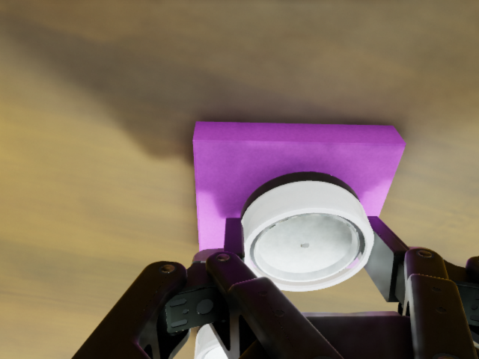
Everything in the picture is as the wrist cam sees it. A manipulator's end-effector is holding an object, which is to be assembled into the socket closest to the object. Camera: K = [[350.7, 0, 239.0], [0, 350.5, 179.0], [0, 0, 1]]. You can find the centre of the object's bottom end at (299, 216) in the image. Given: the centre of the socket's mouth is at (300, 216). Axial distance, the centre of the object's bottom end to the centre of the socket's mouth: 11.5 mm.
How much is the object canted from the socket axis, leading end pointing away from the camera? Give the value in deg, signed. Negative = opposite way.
-1.6

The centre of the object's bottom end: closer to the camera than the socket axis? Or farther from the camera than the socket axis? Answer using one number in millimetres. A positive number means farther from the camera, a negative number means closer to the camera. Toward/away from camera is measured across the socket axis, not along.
-12

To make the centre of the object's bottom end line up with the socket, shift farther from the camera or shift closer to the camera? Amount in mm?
farther, 12 mm

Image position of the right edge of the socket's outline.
(358, 205)

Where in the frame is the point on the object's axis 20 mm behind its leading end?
(305, 249)

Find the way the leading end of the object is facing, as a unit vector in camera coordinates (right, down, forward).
[-0.02, -0.64, 0.77]

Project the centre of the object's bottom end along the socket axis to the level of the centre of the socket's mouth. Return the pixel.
(295, 201)

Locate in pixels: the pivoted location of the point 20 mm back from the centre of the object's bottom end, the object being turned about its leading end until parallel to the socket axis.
(305, 248)
